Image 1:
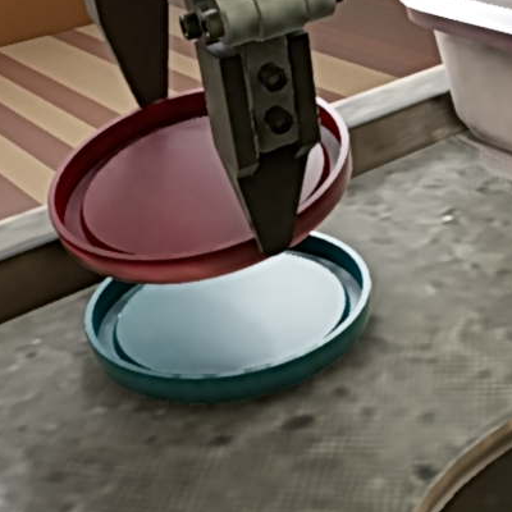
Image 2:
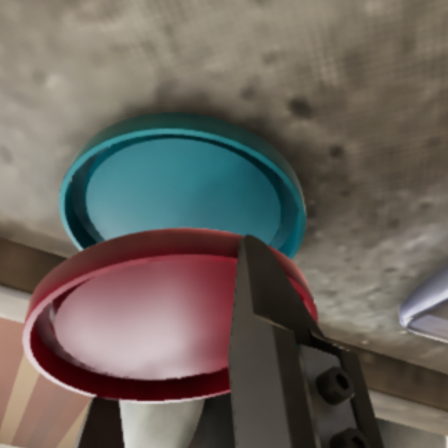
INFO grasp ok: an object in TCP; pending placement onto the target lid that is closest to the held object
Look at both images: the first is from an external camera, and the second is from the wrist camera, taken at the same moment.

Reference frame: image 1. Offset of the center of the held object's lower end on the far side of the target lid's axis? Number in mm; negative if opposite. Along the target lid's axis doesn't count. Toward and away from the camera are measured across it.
0.4

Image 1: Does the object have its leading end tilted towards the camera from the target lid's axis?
No

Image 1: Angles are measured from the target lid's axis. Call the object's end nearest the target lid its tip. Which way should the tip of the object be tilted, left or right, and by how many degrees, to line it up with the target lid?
Left, 6 degrees
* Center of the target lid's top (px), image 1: (229, 292)
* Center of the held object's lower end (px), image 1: (206, 187)
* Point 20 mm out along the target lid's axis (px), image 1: (219, 231)
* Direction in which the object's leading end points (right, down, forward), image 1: [0.14, 0.81, 0.57]
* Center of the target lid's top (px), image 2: (180, 228)
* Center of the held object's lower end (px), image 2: (171, 318)
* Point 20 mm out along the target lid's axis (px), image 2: (173, 277)
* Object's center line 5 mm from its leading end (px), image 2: (172, 333)
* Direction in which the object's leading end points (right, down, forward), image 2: [-0.09, -0.78, 0.62]
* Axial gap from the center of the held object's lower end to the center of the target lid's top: 33.5 mm
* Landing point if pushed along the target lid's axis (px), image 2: (182, 231)
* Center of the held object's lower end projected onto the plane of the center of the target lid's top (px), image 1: (223, 292)

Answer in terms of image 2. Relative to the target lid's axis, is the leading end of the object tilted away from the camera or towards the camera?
Away

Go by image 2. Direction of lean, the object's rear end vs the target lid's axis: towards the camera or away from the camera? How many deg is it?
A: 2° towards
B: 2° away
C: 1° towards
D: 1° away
A
